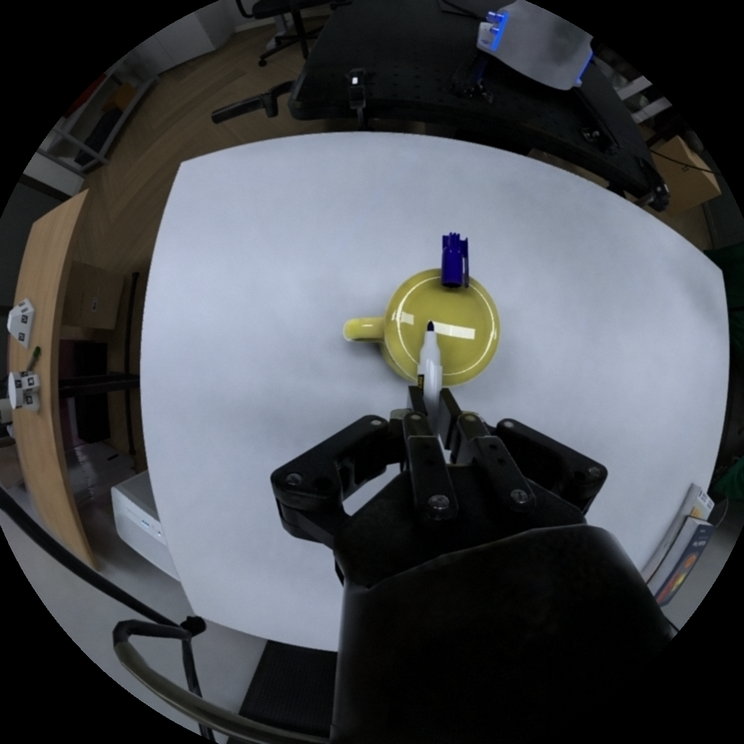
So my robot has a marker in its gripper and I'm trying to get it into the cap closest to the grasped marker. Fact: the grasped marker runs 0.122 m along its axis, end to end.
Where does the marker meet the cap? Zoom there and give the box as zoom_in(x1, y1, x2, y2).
zoom_in(360, 230, 520, 390)
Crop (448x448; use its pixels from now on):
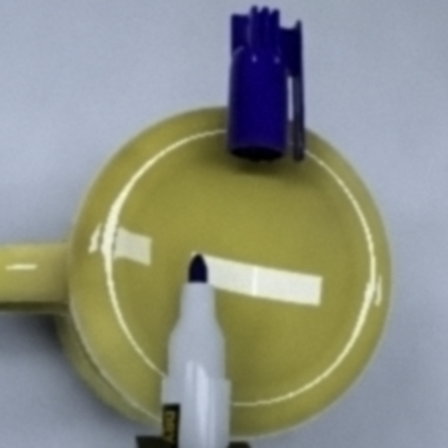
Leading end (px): [198, 253]
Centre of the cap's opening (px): [256, 153]
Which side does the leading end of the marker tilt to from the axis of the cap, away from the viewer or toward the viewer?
Away
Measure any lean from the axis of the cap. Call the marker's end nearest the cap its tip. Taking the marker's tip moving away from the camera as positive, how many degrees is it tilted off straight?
6°
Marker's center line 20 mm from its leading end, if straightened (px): [192, 342]
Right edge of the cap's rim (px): [283, 155]
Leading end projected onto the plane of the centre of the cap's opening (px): [204, 131]
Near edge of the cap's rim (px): [258, 146]
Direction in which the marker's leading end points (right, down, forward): [0.04, -1.00, 0.06]
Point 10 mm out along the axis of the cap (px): [255, 192]
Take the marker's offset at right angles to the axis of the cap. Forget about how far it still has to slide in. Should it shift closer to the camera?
No
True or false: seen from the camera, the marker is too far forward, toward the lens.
True
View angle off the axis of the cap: 74 degrees
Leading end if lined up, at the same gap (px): [251, 266]
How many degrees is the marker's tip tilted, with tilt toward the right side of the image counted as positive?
-4°
